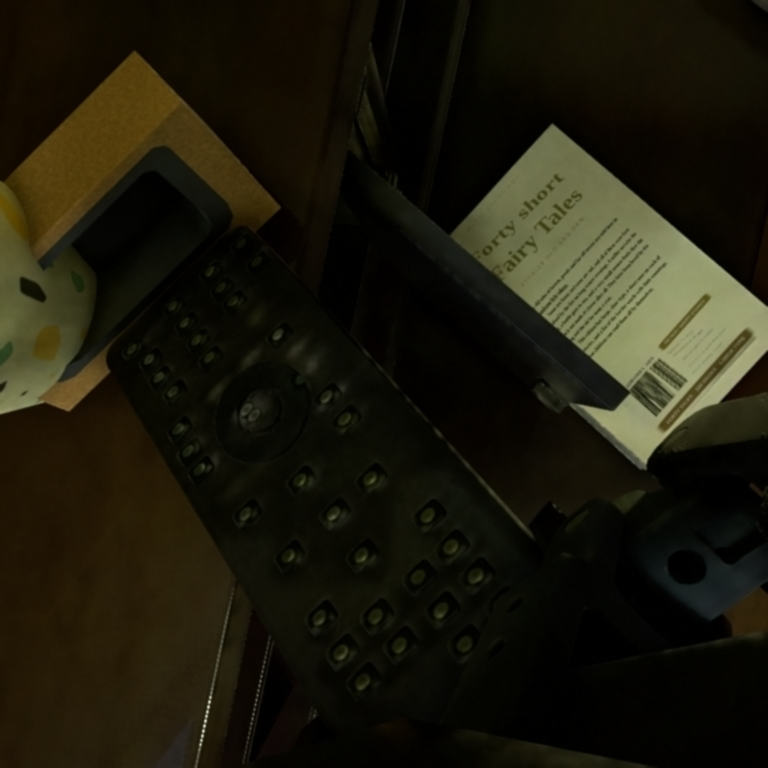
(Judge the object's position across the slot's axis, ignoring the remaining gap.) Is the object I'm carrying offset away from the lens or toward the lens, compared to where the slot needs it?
It's offset away from the lens.

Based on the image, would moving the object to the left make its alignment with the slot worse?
No

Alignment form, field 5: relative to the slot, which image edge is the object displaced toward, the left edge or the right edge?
Right edge

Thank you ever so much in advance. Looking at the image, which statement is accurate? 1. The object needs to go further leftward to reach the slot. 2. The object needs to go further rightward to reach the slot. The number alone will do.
1
